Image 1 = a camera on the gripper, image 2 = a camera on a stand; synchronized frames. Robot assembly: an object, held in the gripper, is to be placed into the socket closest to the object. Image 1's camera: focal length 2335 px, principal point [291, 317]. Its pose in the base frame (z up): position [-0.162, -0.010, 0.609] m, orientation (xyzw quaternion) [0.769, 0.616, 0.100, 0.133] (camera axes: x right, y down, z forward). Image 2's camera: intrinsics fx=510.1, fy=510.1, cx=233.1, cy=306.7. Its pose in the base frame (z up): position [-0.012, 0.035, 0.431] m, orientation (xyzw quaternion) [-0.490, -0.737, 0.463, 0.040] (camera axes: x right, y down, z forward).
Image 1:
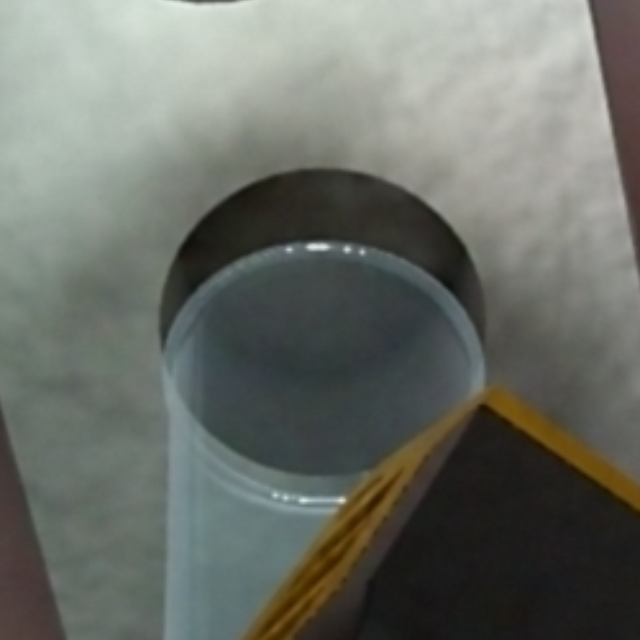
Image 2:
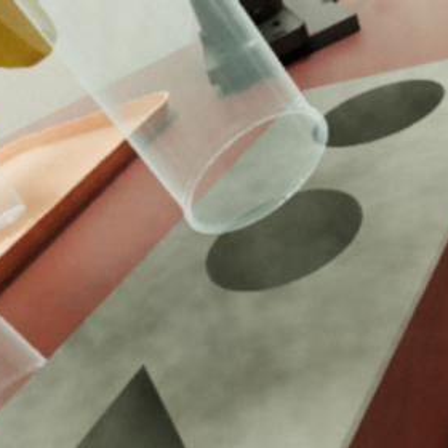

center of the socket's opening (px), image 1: [322, 325]
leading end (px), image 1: [323, 376]
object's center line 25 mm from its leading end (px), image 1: [317, 533]
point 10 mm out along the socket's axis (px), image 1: [322, 358]
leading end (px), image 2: [253, 170]
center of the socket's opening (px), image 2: [280, 236]
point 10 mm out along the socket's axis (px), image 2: [262, 195]
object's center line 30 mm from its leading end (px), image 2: [149, 31]
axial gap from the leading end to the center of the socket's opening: 1.6 cm
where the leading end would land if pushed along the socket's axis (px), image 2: [280, 235]
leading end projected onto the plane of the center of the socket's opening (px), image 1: [322, 324]

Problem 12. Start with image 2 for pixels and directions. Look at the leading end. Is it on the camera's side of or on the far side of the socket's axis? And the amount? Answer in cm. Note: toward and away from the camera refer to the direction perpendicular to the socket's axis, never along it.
0.0 cm

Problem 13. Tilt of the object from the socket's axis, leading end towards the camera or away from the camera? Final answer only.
away

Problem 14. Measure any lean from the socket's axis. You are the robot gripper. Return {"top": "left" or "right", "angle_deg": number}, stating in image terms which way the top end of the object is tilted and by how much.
{"top": "left", "angle_deg": 12}

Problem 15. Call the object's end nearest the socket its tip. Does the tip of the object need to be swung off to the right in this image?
No.

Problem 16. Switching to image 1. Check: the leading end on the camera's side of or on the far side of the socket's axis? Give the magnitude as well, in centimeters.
0.0 cm
